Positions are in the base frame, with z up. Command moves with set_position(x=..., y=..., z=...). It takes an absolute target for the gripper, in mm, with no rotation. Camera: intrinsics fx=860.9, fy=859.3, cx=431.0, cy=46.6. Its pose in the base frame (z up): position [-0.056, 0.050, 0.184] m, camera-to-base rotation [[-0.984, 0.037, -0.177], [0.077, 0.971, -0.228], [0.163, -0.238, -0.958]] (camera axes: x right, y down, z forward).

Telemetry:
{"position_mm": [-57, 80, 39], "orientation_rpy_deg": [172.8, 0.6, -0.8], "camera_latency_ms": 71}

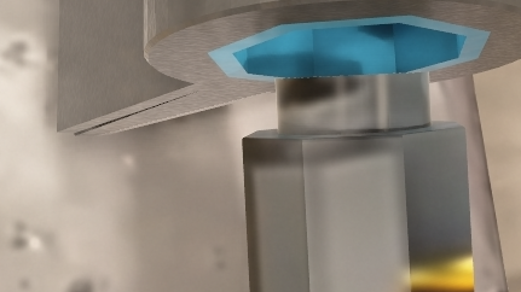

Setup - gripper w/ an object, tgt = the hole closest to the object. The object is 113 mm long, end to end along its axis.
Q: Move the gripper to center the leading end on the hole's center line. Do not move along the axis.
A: set_position(x=-57, y=80, z=39)
